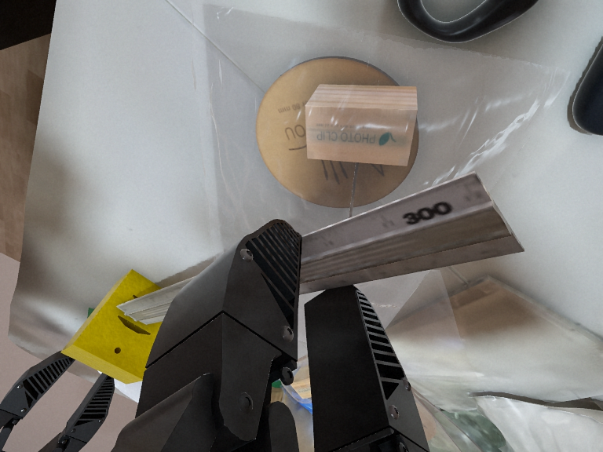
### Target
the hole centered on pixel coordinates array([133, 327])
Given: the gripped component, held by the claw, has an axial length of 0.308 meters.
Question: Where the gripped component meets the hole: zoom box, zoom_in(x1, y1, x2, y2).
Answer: zoom_in(90, 270, 190, 370)
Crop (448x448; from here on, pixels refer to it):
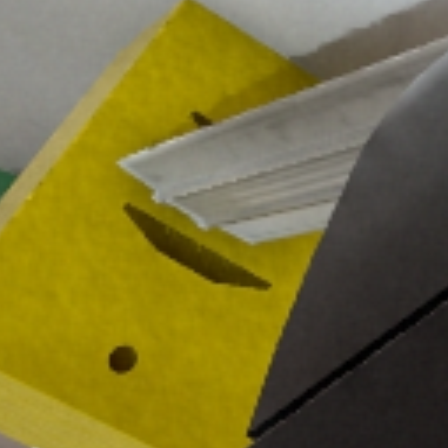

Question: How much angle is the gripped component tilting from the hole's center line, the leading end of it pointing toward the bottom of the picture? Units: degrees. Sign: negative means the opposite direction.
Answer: -5

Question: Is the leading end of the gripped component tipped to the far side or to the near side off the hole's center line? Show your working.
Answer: Leading end at (183, 207)
50 mm back along its center line: (270, 184)
If it were straight, that would be at (279, 151)
The difference has a component of 22.4 px to the near side
At about 5.72 px/mm, that's 22.4 / 5.72 = 3.9 mm
Its rear end leans asin(3.9 / 50) = 4° that way, so its leading end points to the far side
Answer: far side

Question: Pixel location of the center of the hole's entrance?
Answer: (193, 255)

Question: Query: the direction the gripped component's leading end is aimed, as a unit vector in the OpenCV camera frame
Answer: [-0.68, 0.28, 0.68]

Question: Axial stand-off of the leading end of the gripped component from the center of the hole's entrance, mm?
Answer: 2.1 mm

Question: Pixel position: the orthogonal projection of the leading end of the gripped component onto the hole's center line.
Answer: (197, 253)
